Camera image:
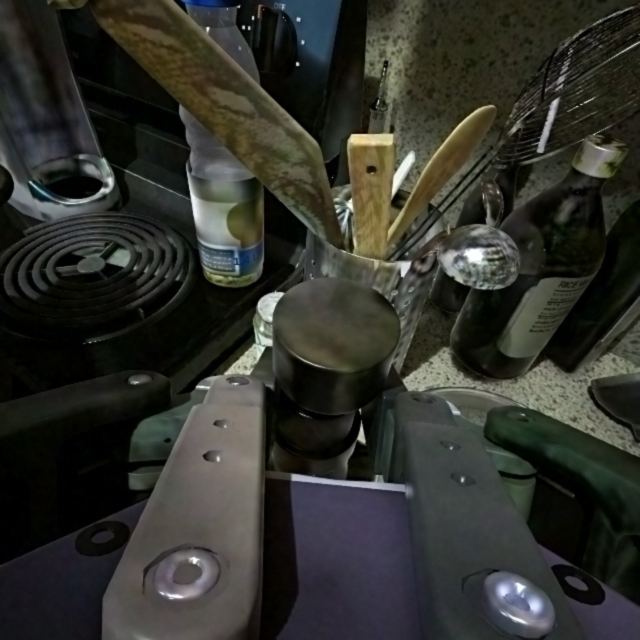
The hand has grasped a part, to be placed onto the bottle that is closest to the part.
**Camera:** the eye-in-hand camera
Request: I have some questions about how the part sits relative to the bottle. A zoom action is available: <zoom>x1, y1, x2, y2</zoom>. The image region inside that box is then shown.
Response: <zoom>200, 310, 410, 520</zoom>
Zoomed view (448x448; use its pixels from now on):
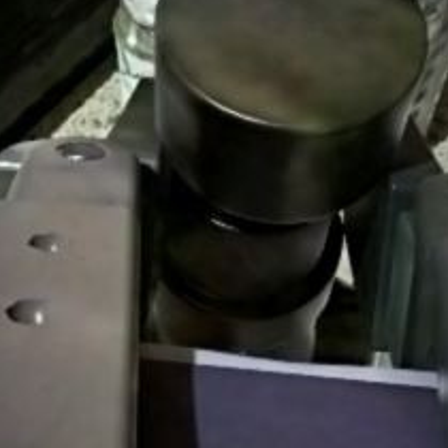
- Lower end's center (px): [276, 122]
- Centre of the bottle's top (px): [254, 154]
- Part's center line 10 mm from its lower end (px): [284, 70]
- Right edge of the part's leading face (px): [394, 139]
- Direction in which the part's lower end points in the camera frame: [-0.08, 0.68, 0.73]
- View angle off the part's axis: 37°
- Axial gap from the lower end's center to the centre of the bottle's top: 11.1 mm
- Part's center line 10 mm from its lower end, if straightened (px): [284, 69]
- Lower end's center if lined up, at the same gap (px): [261, 103]
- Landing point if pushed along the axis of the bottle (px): [268, 173]
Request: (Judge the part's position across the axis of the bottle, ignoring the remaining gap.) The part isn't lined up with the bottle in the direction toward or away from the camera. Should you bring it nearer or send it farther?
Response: Farther
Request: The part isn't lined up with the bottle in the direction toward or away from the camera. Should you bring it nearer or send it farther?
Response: Farther
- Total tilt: 1°
